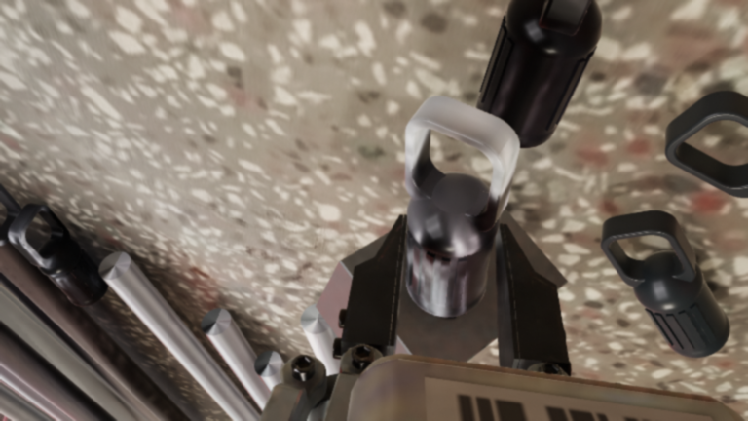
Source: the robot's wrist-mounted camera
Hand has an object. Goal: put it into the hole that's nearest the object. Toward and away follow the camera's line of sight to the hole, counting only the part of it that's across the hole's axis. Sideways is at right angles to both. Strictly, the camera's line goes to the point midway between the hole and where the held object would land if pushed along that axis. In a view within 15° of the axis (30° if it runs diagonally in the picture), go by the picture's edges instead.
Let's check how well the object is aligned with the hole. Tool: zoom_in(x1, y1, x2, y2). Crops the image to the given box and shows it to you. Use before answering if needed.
zoom_in(260, 10, 640, 390)
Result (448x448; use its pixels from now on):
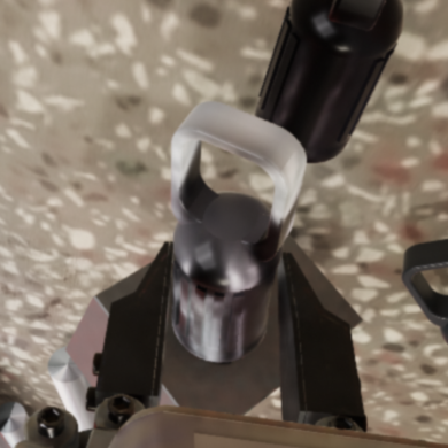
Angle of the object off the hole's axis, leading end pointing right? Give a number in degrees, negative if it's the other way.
+16
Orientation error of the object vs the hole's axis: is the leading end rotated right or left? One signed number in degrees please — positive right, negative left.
+16
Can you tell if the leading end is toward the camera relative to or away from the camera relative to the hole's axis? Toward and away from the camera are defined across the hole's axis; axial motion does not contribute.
toward
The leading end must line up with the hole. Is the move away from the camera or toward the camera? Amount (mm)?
8 mm away
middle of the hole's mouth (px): (216, 320)
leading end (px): (219, 320)
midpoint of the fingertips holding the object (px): (226, 253)
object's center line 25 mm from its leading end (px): (224, 274)
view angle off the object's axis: 29°
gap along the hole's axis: 14 mm
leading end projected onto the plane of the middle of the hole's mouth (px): (203, 338)
